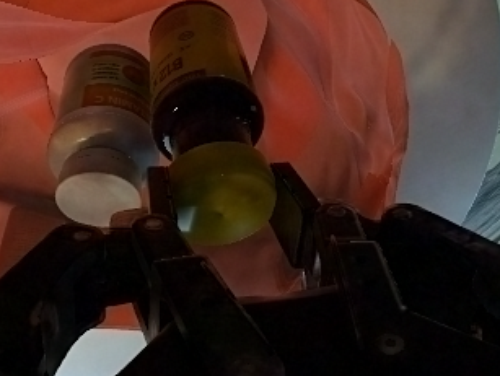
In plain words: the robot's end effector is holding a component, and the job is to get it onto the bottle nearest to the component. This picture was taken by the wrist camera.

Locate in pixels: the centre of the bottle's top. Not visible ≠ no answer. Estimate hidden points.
(215, 170)
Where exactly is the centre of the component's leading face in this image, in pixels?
(216, 182)
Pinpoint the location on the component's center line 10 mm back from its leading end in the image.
(220, 203)
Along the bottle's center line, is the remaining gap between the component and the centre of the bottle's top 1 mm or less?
No
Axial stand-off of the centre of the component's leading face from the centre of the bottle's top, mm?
13.0 mm
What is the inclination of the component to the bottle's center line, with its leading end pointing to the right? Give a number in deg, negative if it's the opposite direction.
-3
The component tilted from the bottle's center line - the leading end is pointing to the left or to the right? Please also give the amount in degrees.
3° left
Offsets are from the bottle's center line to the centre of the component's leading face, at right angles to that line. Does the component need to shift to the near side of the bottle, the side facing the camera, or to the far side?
far
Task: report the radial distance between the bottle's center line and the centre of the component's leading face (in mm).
7.2
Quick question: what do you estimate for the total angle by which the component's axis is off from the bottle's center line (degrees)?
3
